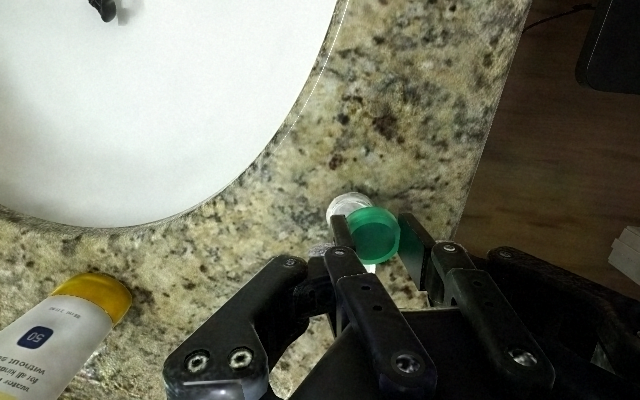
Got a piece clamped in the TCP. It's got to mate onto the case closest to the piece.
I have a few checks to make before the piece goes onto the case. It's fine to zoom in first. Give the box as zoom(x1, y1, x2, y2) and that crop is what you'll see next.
zoom(290, 140, 430, 280)
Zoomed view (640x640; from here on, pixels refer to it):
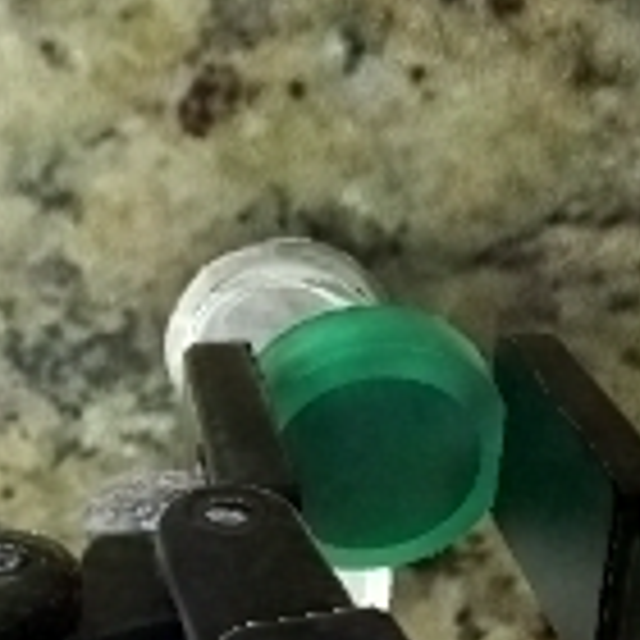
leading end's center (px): [360, 417]
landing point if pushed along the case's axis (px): [337, 316]
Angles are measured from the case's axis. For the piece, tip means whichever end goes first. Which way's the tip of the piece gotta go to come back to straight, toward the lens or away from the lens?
Away
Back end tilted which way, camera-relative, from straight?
Away from the camera.
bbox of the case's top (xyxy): [185, 276, 387, 457]
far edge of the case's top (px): [303, 457]
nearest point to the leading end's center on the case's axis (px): [301, 477]
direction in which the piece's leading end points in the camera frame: [-0.06, -0.50, 0.86]
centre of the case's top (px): [286, 369]
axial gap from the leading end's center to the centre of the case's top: 28.3 mm
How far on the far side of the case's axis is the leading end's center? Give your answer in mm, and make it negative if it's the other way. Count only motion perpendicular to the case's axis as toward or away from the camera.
-6.4
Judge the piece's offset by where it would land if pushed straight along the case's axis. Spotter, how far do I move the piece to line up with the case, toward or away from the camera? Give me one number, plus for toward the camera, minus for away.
-6.4 mm
